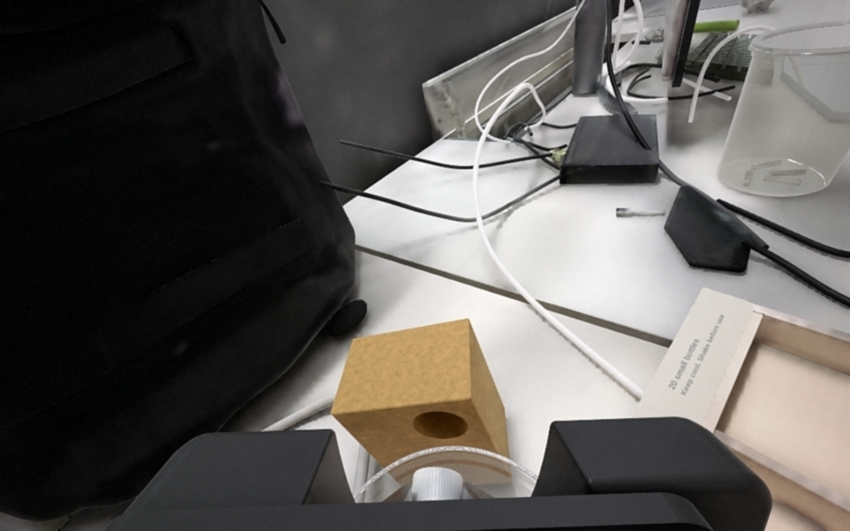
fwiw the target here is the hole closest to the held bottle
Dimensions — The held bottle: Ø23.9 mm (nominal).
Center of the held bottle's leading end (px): (437,476)
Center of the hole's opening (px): (440,425)
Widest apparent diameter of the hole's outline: 56 px
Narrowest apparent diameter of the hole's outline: 27 px
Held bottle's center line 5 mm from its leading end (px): (437,489)
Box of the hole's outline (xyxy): [412, 411, 468, 438]
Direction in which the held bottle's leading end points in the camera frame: [0.07, -0.63, 0.77]
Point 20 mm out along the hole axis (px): (437,472)
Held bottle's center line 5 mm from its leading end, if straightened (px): (437,489)
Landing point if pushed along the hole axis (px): (440,427)
